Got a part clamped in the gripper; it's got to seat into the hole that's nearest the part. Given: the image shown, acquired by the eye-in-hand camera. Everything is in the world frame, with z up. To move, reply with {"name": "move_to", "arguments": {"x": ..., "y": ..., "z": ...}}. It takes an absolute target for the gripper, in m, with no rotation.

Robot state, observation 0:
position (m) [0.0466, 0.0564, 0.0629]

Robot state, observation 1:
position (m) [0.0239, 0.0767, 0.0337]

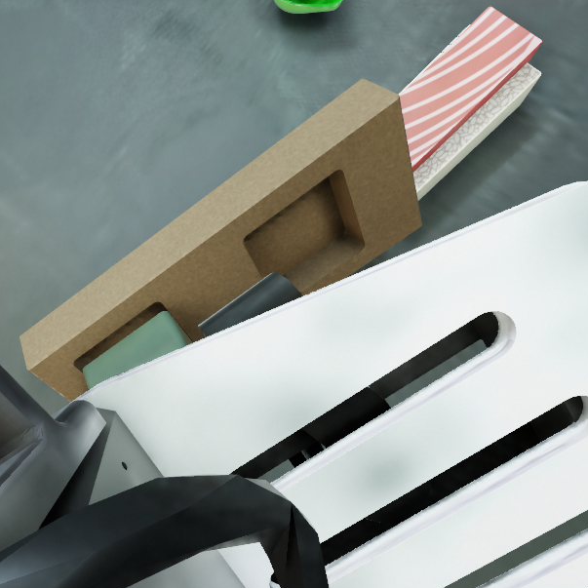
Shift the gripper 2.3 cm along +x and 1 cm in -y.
{"name": "move_to", "arguments": {"x": 0.0469, "y": 0.0667, "z": 0.0337}}
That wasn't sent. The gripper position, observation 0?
[0.0466, 0.0564, 0.0629]
